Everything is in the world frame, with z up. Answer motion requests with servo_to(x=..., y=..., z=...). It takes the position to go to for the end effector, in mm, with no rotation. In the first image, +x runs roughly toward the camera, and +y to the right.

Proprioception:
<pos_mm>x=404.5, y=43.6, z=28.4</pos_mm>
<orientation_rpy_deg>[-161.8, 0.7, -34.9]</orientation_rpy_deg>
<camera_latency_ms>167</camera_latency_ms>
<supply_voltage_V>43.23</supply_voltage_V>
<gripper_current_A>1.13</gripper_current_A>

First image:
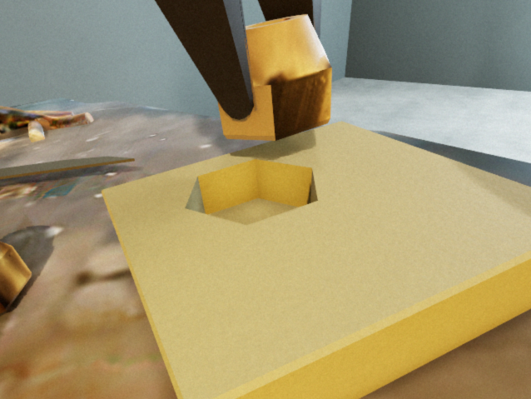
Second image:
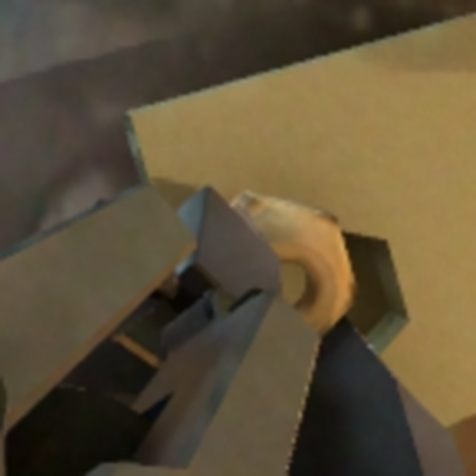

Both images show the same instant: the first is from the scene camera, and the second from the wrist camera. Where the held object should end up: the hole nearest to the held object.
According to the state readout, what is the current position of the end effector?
x=404.5, y=43.6, z=28.4
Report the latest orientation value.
[-161.8, 0.7, -34.9]
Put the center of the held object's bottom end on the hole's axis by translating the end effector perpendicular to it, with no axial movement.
servo_to(x=419.3, y=37.4, z=28.4)
